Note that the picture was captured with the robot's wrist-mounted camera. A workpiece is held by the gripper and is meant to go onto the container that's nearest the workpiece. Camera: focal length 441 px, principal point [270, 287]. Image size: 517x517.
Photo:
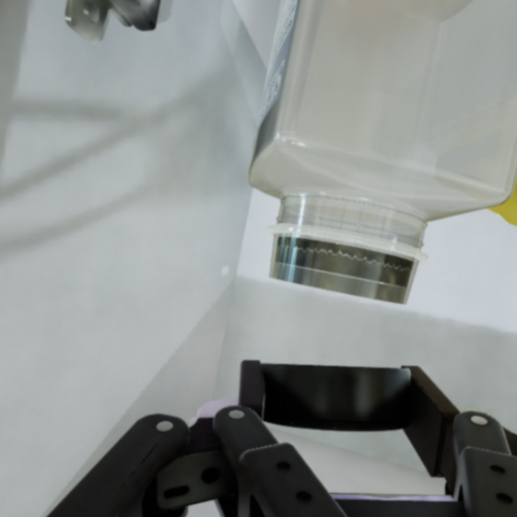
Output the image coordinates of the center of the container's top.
[336, 290]
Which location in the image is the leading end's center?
[332, 365]
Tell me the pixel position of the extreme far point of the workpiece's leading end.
[333, 365]
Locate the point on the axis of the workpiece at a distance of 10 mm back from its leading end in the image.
[331, 393]
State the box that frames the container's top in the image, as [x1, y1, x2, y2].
[268, 277, 406, 304]
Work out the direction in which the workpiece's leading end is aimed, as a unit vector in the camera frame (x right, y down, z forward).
[0.04, -0.98, 0.17]
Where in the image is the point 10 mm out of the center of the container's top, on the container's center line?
[330, 318]
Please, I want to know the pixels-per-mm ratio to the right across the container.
2.9
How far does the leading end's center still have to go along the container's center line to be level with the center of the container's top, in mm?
27.5 mm
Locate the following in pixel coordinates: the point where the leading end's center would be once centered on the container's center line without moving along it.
[320, 365]
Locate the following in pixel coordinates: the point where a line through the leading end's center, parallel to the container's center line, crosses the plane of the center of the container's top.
[347, 292]
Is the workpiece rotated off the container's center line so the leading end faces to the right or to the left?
Left
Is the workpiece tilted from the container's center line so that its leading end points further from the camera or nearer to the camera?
Further
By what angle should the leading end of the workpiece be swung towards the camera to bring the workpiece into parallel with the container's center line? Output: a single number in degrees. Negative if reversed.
+10.8
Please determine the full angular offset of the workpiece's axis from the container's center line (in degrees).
15.2
